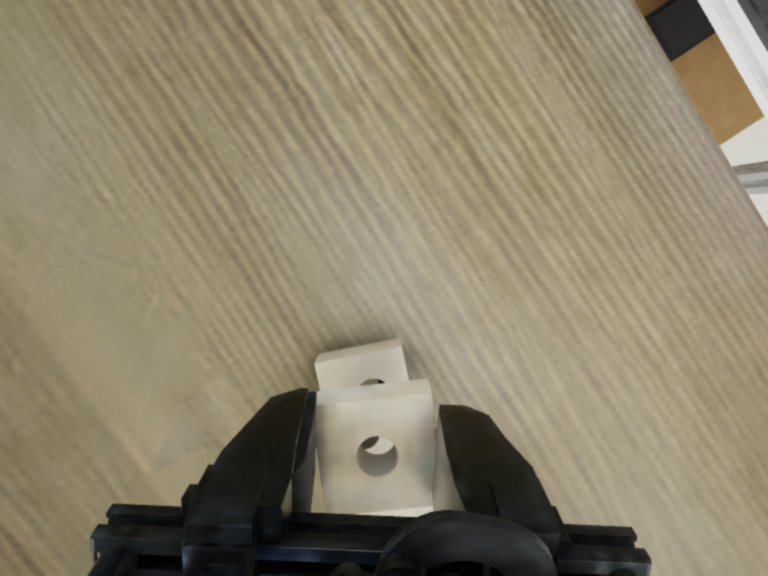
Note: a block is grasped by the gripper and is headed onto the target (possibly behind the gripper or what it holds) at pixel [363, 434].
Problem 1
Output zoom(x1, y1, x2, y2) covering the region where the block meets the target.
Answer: zoom(260, 370, 450, 560)
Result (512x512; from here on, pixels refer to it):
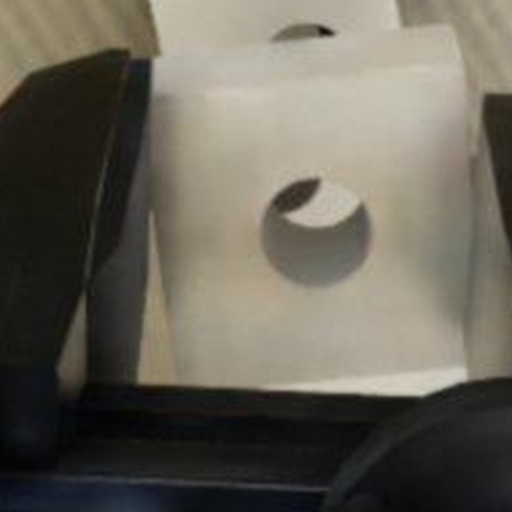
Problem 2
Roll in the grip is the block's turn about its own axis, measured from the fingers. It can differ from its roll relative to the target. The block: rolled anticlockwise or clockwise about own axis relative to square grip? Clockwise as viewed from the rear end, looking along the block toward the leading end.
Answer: anticlockwise
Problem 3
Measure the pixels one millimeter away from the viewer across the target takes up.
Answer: 9.5
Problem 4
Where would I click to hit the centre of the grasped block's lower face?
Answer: [317, 177]
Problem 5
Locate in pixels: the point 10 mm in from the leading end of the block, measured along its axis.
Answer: [317, 213]
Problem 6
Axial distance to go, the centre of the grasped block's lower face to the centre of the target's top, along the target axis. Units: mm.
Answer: 1 mm
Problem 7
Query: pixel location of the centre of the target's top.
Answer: [277, 172]
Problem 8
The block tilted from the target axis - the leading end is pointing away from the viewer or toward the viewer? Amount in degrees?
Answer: 0°
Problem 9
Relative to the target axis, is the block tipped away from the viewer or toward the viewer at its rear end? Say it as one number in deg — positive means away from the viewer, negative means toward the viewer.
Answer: 0
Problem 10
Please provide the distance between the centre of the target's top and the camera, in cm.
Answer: 17.2 cm
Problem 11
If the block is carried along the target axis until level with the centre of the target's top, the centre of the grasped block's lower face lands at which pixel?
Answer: [317, 173]
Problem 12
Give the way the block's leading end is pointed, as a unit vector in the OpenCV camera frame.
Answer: [-0.01, -0.10, 0.99]
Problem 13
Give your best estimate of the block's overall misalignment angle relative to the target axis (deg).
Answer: 0°
